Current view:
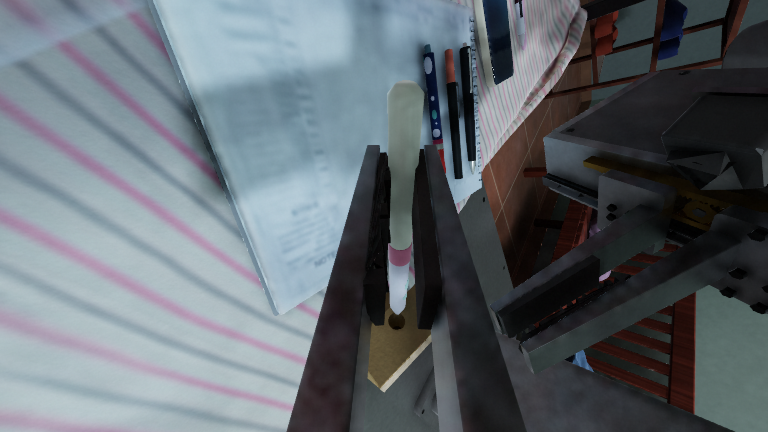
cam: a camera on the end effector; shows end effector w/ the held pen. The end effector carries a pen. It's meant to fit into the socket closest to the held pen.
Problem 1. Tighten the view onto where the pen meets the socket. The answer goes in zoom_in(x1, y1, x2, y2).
zoom_in(340, 260, 440, 360)
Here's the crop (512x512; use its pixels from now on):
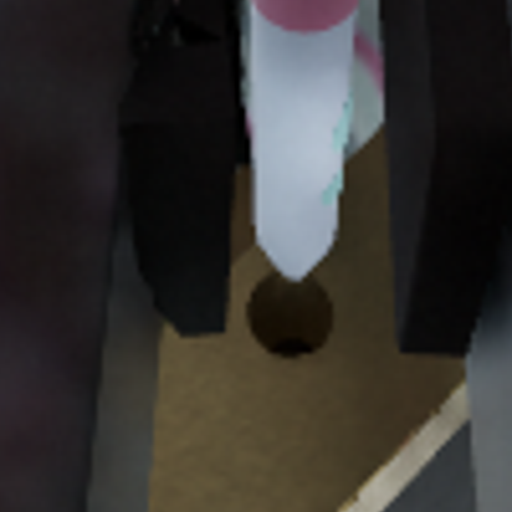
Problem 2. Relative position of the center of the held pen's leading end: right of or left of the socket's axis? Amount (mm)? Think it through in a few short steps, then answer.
Leading end at (293, 267), socket at (290, 313)
Gap along the axis ≈ 20.2 mm
Pushed straight in, it lands at (295, 312)
Its miss has a component of 5.0 px right
Scale that way ≈ 7.58 px/mm
Offset = 5.0 / 7.58 = 0.7 mm
Answer: 0.7 mm right
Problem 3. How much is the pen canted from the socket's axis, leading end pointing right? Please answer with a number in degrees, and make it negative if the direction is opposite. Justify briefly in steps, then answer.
Leading end at (293, 267)
50 mm back along its center line: (301, 57)
If it were straight, that would be at (287, 99)
The difference has a component of 16.3 px right
At about 11.17 px/mm, that's 16.3 / 11.17 = 1.5 mm
Its rear end leans asin(1.5 / 50) = 2° that way, so its leading end points left
Answer: -2
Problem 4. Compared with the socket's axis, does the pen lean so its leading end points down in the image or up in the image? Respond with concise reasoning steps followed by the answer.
Leading end at (293, 267)
50 mm back along its center line: (301, 57)
If it were straight, that would be at (287, 99)
The difference has a component of 42.6 px up in the image
At about 10.5 px/mm, that's 42.6 / 10.5 = 4.1 mm
Its rear end leans asin(4.1 / 50) = 5° that way, so its leading end points down in the image
Answer: Down
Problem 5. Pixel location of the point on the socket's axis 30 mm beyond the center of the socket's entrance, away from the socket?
(286, 242)
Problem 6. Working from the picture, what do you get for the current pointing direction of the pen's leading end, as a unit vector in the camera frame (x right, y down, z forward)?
[0.02, 0.67, 0.75]
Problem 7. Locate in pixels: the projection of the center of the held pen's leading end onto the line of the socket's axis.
(288, 268)
